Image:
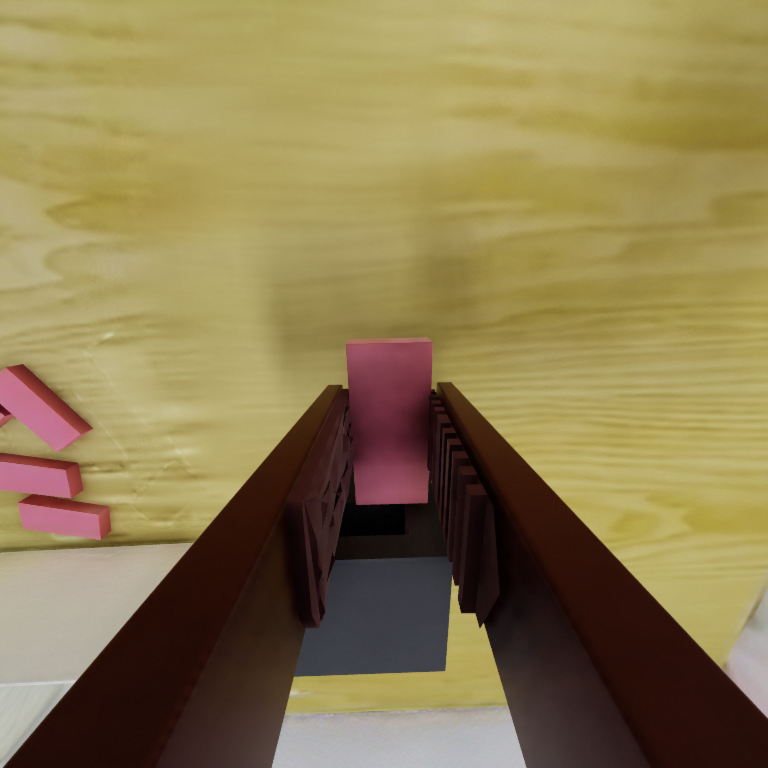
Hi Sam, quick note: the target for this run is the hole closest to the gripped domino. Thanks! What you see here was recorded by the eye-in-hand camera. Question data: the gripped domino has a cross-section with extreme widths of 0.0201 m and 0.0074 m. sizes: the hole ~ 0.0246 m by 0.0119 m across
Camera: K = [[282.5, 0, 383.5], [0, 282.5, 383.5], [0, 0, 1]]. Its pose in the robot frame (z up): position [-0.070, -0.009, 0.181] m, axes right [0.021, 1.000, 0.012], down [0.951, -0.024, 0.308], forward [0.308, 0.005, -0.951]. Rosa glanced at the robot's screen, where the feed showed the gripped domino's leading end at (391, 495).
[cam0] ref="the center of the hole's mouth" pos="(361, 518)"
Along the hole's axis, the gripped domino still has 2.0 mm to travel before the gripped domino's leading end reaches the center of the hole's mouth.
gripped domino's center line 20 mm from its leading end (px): (390, 434)
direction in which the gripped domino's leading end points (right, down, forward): [0.02, 0.95, 0.31]
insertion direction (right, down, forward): [0.02, 0.95, 0.31]
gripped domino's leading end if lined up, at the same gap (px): (361, 511)
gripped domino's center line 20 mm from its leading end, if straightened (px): (390, 433)
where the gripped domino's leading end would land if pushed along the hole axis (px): (391, 501)
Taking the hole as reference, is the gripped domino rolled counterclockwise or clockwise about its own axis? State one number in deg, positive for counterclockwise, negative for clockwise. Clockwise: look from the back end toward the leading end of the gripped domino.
0
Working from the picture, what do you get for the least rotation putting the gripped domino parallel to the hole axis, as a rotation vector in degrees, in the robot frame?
[0, 0, 0]
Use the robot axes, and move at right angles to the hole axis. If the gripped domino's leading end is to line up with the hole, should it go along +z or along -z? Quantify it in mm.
6.1 mm +z
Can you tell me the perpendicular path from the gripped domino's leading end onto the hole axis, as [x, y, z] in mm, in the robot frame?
[0.0, -8.3, 6.1]
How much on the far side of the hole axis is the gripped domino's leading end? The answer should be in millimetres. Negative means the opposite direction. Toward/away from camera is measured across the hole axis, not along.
5.8
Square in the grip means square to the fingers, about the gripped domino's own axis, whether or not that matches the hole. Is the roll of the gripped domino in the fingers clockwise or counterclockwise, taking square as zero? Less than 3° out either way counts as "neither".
neither
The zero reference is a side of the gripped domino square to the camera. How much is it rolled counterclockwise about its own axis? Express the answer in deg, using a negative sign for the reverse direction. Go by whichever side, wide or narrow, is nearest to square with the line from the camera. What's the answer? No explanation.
2
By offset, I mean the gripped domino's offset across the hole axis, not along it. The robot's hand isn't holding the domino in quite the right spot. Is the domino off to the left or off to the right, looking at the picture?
It's off to the right.
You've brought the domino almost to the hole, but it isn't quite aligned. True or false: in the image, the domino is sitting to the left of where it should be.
False
